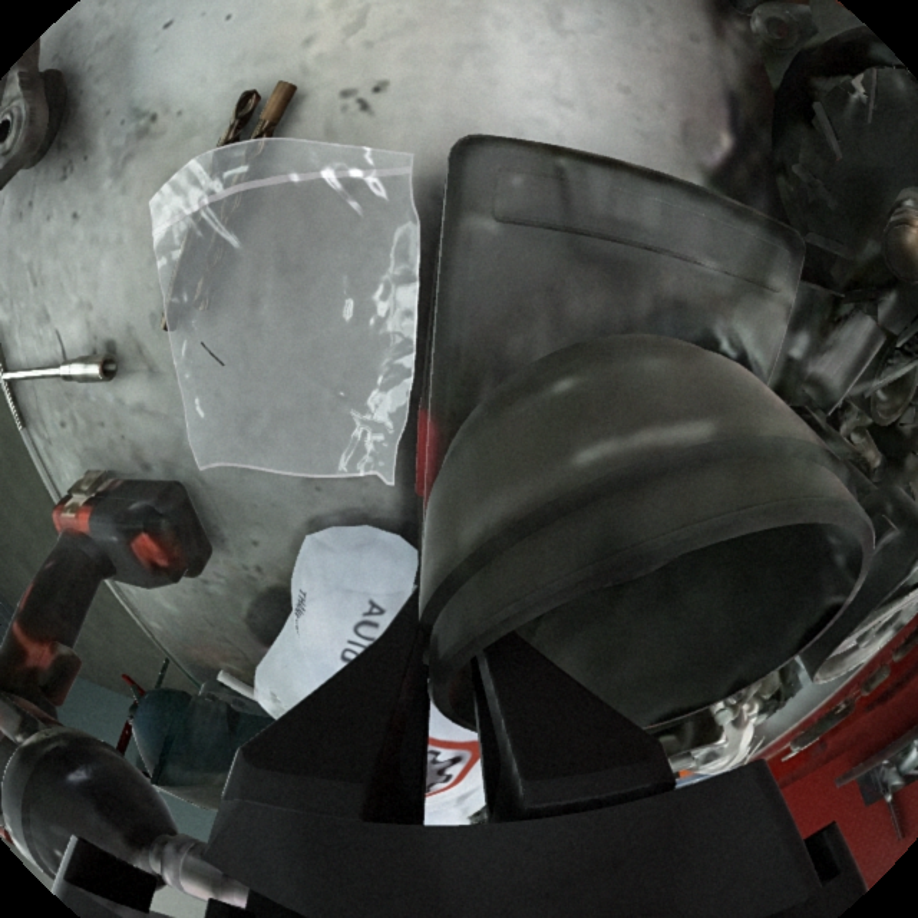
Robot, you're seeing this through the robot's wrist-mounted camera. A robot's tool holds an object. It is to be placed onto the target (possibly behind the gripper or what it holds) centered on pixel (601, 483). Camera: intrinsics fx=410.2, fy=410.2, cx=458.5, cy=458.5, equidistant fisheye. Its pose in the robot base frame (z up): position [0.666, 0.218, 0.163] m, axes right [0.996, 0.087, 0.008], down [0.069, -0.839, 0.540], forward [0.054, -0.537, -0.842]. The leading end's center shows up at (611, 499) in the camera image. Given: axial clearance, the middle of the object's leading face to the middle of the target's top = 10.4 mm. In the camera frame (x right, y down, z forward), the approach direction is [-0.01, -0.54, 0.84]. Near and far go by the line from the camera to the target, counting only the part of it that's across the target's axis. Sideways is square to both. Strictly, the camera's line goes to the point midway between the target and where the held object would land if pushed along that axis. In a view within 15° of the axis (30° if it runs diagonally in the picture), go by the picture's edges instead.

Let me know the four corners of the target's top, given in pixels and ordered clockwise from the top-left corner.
(464, 140), (809, 243), (639, 636), (426, 639)

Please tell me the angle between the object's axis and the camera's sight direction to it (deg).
47

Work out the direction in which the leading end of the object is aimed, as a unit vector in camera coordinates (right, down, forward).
[0.00, -0.61, 0.79]

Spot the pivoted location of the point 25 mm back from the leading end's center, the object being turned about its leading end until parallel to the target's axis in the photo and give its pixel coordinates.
(635, 552)

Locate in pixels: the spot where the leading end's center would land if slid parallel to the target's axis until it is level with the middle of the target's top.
(602, 481)

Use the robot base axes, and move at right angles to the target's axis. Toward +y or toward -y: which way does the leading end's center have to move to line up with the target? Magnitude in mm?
1.1 mm -y

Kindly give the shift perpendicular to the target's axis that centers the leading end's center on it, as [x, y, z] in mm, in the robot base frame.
[-0.2, -1.1, 0.0]

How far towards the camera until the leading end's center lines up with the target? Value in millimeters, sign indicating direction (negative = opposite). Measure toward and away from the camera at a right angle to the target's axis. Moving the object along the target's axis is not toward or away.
-0.7

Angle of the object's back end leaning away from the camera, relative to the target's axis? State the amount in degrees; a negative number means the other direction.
4

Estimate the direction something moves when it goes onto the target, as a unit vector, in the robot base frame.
[0.00, 0.00, -1.00]

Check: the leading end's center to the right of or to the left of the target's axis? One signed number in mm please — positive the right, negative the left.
0.8

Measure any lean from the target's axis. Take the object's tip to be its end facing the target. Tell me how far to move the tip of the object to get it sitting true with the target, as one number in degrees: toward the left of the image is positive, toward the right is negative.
3°

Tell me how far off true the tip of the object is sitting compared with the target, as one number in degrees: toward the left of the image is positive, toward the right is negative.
-3°
